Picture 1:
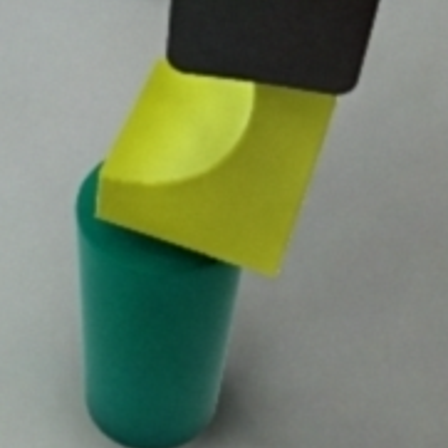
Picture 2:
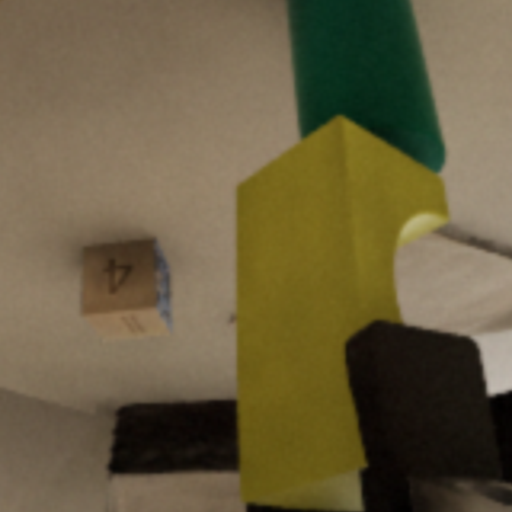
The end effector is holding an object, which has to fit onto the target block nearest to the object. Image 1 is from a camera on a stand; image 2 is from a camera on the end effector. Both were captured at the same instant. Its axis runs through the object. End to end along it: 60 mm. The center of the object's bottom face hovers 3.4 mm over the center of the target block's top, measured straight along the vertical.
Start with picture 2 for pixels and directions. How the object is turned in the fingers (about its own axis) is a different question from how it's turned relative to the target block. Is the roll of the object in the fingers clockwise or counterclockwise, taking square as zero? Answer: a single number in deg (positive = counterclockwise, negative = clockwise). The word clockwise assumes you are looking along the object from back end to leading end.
-12
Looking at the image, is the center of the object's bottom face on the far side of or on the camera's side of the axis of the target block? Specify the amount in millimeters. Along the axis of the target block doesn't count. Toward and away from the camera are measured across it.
3 mm to the camera's side
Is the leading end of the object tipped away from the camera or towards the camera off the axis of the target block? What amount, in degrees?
4° away
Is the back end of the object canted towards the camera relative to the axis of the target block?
Yes
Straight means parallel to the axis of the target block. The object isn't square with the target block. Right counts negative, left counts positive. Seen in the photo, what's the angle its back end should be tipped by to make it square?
-2°
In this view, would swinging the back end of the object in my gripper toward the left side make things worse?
Yes
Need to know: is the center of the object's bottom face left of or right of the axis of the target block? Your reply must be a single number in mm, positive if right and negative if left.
-7
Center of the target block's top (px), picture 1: (163, 204)
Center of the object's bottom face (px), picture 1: (210, 182)
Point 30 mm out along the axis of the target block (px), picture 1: (169, 56)
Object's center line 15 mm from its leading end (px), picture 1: (225, 115)
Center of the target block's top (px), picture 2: (375, 168)
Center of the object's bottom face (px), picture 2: (339, 181)
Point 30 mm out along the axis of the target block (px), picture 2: (397, 308)
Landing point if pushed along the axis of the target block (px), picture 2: (337, 166)
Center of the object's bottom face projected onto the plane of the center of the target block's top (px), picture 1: (209, 197)
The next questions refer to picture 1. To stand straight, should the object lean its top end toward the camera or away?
away
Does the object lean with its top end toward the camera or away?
toward
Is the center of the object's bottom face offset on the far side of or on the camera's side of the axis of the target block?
Far side
